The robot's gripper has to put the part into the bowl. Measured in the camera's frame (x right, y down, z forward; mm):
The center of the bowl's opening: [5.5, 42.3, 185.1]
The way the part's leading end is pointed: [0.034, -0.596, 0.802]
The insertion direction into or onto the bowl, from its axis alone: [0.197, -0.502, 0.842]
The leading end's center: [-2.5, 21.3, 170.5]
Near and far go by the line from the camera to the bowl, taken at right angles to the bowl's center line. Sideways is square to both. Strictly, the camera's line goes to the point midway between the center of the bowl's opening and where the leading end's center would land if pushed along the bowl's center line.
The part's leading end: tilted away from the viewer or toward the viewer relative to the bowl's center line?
toward
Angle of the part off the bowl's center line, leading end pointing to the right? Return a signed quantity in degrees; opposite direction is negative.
-10
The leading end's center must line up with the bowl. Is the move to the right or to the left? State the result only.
right
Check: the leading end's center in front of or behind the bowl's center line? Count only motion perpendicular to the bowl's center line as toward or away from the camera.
in front
